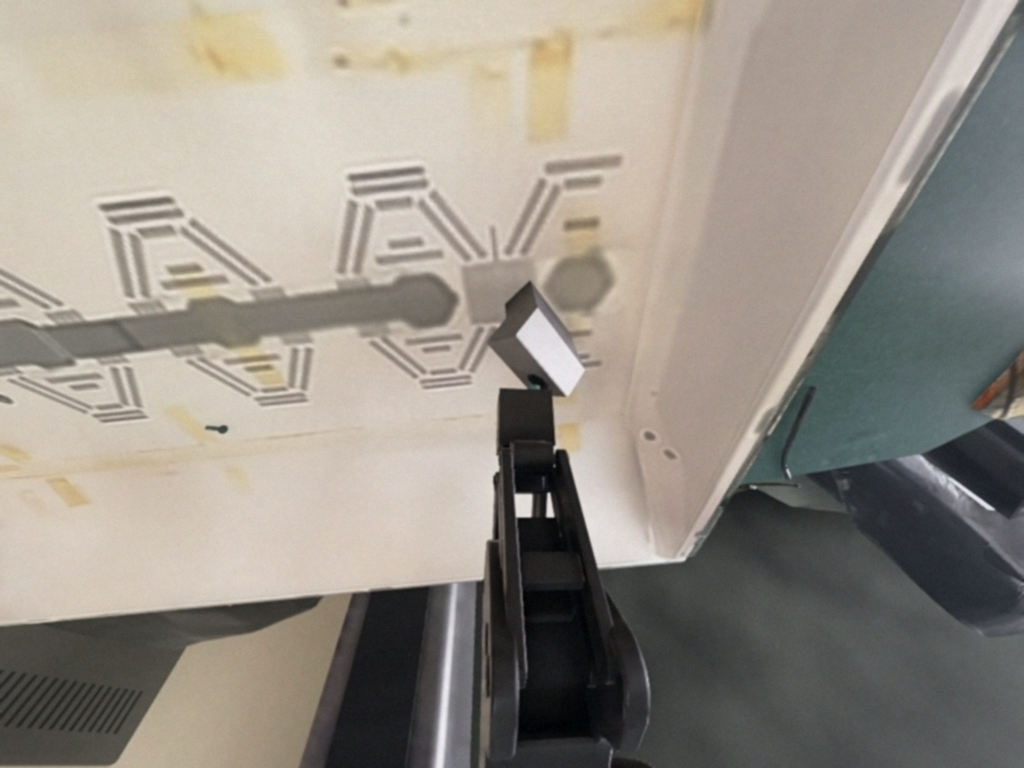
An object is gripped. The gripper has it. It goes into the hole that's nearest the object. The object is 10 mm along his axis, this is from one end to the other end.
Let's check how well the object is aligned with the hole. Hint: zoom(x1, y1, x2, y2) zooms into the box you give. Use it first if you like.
zoom(490, 330, 590, 430)
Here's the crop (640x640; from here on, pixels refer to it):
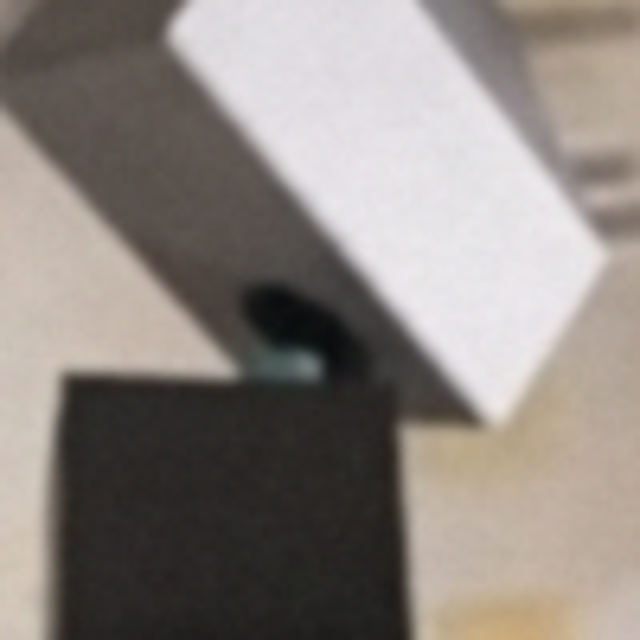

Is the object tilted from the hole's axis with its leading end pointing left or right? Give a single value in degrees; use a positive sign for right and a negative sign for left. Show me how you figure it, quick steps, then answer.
Leading end at [282, 358]
10 mm back along its center line: [270, 523]
If it were straight, that would be at [189, 491]
The difference has a component of 84.9 px right
At about 17.83 px/mm, that's 84.9 / 17.83 = 4.8 mm
Its tail end leans asin(4.8 / 10) = 29° that way, so its leading end points left
Final answer: -29

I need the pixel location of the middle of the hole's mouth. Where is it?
[305, 335]

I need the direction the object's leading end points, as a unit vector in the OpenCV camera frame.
[0.09, -0.93, 0.37]

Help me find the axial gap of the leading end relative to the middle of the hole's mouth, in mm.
2.2 mm

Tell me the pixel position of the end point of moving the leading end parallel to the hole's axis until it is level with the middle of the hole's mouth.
[301, 330]
